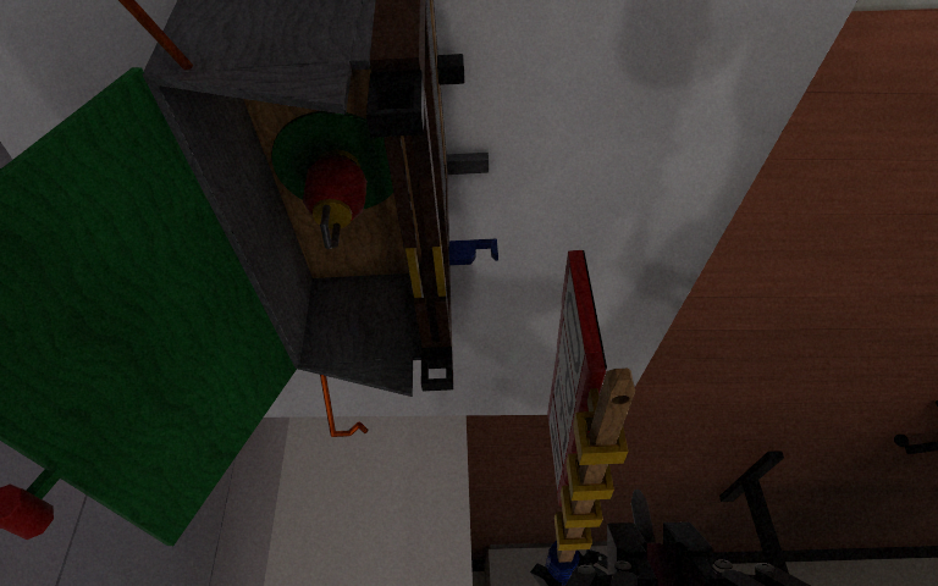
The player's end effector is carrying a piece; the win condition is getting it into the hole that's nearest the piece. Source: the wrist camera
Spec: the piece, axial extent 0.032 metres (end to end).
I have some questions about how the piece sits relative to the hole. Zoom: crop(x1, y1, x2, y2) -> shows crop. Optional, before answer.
crop(460, 276, 770, 586)
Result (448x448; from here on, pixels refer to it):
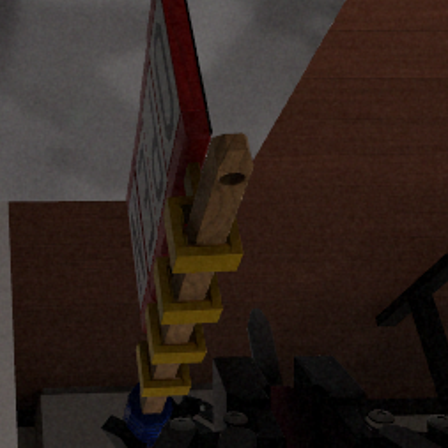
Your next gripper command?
Swing the piece's back end 5° away from the camera, pivoting on its leading end. Move the piece 1 mm right and 3 mm away from the camera. Then push it straight in.
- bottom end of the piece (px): (255, 309)
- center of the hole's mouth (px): (231, 179)
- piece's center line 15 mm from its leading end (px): (268, 376)
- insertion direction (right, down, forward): [-0.04, -0.80, 0.60]
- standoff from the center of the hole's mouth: 34 mm
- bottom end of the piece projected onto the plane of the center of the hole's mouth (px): (228, 173)
